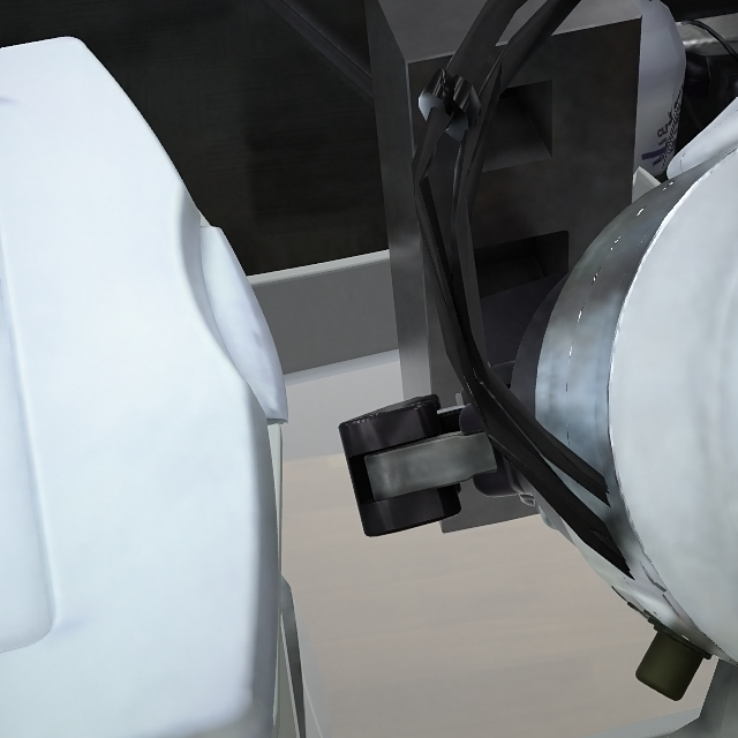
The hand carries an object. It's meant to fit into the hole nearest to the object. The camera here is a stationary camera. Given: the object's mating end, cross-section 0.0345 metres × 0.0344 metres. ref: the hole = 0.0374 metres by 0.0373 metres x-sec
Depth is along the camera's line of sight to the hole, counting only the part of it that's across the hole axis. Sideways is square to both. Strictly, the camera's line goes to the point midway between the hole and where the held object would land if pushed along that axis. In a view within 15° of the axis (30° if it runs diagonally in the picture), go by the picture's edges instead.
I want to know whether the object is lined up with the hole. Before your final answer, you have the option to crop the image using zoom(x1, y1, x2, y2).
zoom(400, 180, 630, 410)
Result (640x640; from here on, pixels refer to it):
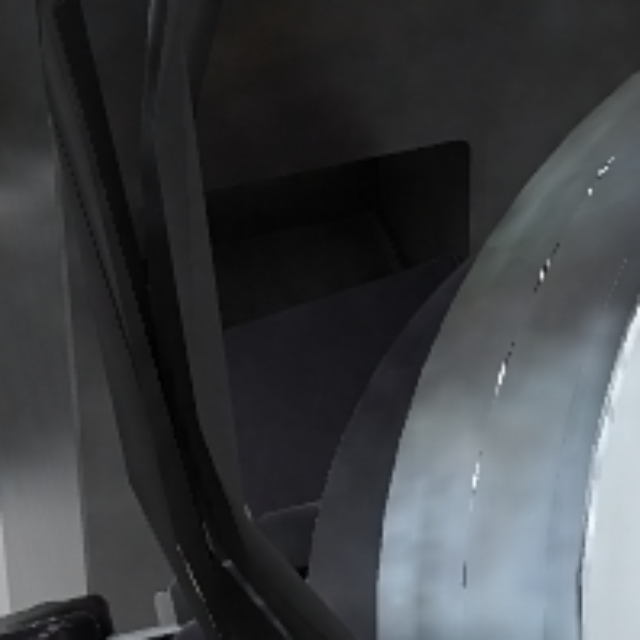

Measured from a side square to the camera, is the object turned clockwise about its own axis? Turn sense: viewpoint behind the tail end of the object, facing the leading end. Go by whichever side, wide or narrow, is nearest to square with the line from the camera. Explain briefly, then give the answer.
Across its leading end, its midline runs from (180, 433) to (471, 337)
Square to the camera, that would run from (184, 443) to (468, 327)
So it's rolled about 7° clockwise
=> yes

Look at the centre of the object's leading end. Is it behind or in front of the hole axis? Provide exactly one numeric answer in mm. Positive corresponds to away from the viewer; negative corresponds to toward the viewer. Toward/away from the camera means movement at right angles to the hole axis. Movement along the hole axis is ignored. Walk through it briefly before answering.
Leading end at (325, 385), hole at (306, 301)
Gap along the axis ≈ 6.1 mm
Pushed straight in, it lands at (310, 349)
Its miss has a component of 45.4 px away from the viewer
Scale that way ≈ 6.43 px/mm
Offset = 45.4 / 6.43 = 7.1 mm
=> 7.1

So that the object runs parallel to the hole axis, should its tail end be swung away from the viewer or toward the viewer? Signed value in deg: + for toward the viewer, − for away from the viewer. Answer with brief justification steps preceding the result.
If it were straight, the object would be seen about 45° from end-on
It's seen about 55° from end-on
Its tail end leans 55 - 45 = 10° away from the viewer, so its leading end points toward the viewer
=> 10

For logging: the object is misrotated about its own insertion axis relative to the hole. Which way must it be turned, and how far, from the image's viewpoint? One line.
clockwise 9 degrees

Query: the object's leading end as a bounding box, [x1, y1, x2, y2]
[159, 246, 482, 516]

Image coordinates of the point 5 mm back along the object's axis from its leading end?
(340, 419)

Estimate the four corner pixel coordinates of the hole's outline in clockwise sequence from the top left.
(134, 206), (471, 136), (466, 390), (150, 458)

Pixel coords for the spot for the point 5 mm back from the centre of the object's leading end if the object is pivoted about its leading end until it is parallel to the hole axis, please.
(339, 414)

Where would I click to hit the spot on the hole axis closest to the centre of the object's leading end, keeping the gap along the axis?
(322, 337)
